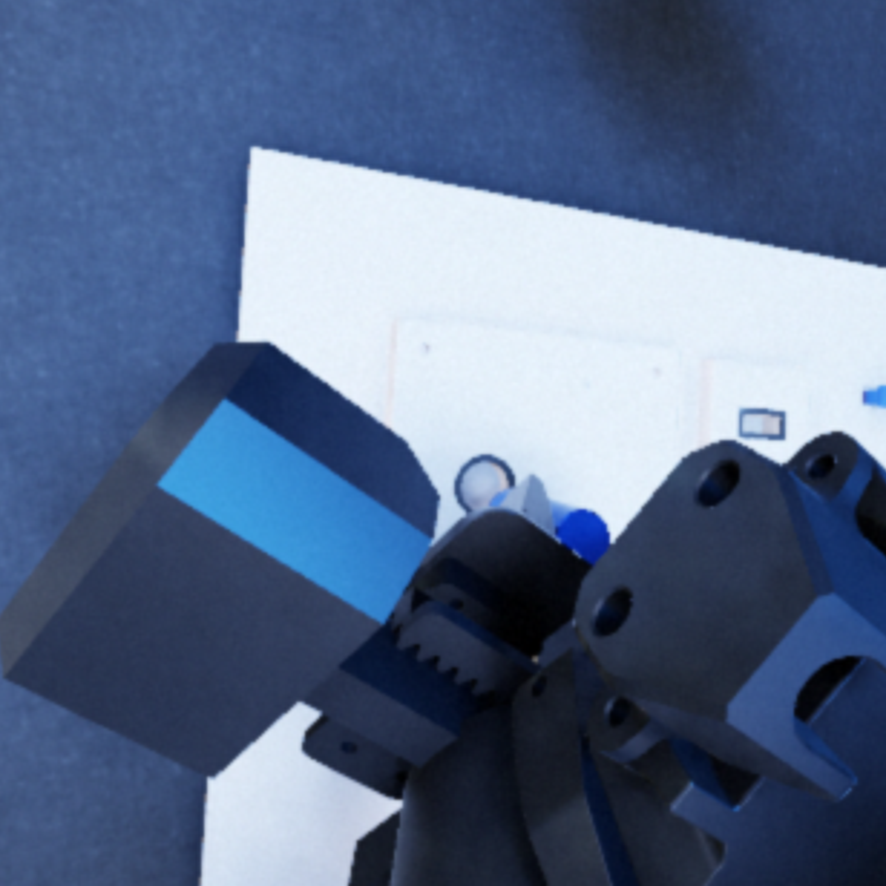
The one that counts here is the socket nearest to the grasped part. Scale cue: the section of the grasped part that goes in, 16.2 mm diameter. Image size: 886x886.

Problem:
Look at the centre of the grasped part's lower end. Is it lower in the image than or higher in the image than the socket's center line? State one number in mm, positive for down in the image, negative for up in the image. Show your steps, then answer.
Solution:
Leading end at [509, 514], socket at [485, 487]
Gap along the axis ≈ 19.3 mm
Pushed straight in, it lands at [488, 507]
Its miss has a component of 18.9 px down in the image
Scale that way ≈ 2.97 px/mm
Offset = 18.9 / 2.97 = 6.4 mm
=> 6.4

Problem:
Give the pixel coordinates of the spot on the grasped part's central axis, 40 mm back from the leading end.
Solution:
[565, 534]

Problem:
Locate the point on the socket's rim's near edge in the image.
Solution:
[461, 480]
